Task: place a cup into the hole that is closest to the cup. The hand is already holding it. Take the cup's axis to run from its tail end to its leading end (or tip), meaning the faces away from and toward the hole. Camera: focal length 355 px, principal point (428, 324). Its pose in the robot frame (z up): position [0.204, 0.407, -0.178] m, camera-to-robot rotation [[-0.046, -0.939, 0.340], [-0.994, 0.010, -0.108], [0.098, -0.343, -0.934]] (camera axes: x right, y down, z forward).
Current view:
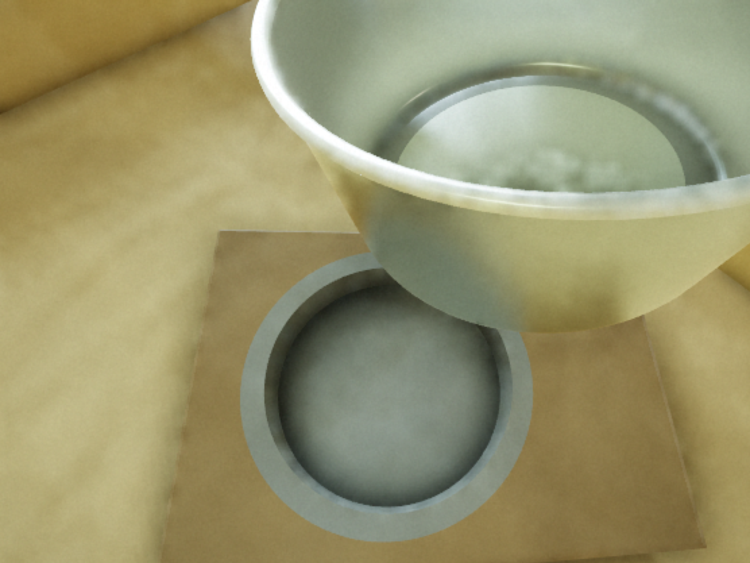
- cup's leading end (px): (528, 178)
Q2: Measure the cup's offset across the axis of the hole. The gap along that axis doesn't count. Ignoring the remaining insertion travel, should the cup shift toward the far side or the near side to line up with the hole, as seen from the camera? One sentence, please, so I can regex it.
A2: It should shift toward the near side.
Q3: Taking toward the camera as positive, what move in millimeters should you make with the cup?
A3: 28 mm
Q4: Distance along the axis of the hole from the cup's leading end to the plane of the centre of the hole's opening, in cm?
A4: Unclear from nearly end-on: roughly 3.6 to 4.7 cm. A side view would settle it.
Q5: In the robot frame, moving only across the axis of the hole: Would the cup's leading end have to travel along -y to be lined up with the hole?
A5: no
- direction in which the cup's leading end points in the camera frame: [0.12, 0.42, 0.90]
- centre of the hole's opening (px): (392, 376)
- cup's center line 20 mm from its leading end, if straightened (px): (600, 35)
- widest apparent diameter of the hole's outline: 250 px
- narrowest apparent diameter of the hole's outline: 244 px
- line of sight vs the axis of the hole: 12°
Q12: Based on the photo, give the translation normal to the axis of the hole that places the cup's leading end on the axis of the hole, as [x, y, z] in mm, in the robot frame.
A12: [-22.0, 21.0, 0.0]
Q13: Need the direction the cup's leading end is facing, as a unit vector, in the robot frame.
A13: [-0.10, -0.21, -0.97]
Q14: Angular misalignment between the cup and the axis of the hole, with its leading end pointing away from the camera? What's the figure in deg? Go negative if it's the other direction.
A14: -1
